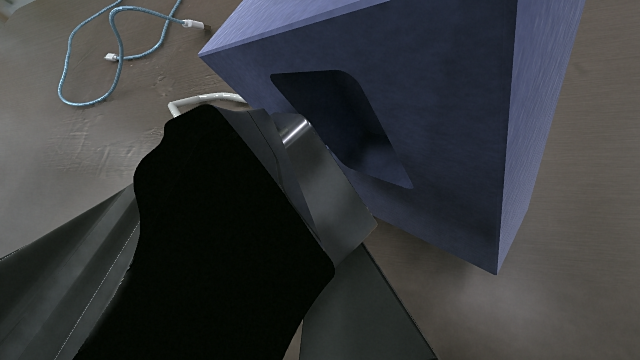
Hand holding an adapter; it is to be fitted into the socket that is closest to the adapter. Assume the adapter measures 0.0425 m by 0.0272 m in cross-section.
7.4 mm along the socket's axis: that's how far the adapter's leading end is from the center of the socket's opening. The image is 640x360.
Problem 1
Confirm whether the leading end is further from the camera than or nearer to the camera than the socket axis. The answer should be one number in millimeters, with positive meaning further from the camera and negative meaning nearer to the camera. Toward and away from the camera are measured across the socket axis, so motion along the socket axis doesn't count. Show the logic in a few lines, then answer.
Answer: Leading end at (326, 168), socket at (347, 138)
Gap along the axis ≈ 7.4 mm
Pushed straight in, it lands at (339, 149)
Its miss has a component of 13.6 px further from the camera
Scale that way ≈ 1.17 px/mm
Offset = 13.6 / 1.17 = 11.6 mm
Answer: 11.6

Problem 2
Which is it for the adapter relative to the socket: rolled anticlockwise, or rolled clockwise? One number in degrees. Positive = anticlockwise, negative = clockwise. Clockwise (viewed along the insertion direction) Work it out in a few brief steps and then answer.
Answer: Across its leading end, its midline runs from (286, 111) to (356, 210)
Matched to the socket, that would run from (293, 113) to (349, 205)
So it's rolled about 13° anticlockwise
Answer: 13

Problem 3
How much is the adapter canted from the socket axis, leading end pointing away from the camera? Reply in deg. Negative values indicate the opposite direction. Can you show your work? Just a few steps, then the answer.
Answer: If it were straight, the adapter would be seen about 78° from end-on
It's seen about 77° from end-on
Its back end leans 78 - 77 = 1° nearer to the camera, so its leading end points further from the camera
Answer: 1

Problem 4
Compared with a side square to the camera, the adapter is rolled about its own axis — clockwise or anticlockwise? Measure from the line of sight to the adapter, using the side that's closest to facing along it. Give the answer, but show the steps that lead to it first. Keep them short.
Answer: Across its leading end, its midline runs from (286, 111) to (356, 210)
Square to the camera, that would run from (280, 118) to (372, 218)
So it's rolled about 29° clockwise
Answer: Clockwise
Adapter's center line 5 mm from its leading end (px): (315, 179)
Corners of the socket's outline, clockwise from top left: (264, 74), (351, 68), (416, 191), (345, 167)
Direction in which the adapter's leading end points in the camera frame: [0.72, -0.67, 0.17]
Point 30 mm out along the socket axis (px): (283, 235)
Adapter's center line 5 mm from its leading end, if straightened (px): (318, 181)
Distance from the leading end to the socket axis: 11.6 mm
